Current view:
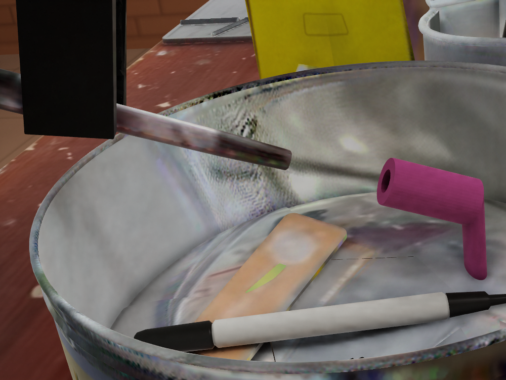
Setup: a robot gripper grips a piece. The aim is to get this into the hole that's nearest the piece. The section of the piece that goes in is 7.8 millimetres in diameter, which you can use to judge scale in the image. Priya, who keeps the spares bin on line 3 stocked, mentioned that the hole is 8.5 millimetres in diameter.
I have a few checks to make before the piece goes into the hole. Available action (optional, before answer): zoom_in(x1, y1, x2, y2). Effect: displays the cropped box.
zoom_in(180, 40, 440, 300)
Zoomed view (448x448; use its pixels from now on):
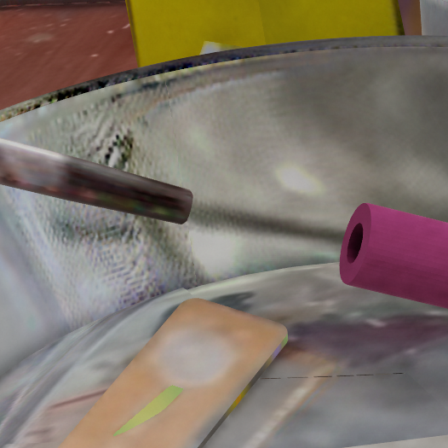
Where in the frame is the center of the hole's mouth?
[354, 243]
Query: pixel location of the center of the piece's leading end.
[189, 208]
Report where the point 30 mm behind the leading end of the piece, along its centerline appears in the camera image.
[43, 171]
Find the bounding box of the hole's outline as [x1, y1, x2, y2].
[346, 223, 363, 263]
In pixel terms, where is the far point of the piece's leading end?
[186, 207]
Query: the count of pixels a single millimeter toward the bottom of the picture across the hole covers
5.0
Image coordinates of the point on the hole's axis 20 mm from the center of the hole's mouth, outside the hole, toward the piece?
[261, 220]
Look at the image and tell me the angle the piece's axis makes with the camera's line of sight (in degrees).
82 degrees
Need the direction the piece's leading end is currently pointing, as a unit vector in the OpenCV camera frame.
[0.97, 0.23, 0.11]
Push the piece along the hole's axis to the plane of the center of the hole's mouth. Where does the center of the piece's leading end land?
[350, 247]
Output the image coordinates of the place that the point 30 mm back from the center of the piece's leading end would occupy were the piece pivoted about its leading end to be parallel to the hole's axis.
[43, 172]
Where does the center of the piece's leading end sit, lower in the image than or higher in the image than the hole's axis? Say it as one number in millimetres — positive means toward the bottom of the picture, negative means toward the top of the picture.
1
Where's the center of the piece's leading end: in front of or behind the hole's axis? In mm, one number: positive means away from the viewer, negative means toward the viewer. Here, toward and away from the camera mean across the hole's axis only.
2
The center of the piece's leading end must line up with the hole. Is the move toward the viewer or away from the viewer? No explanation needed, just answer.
toward
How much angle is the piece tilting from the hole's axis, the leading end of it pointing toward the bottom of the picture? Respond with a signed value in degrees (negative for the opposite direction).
0
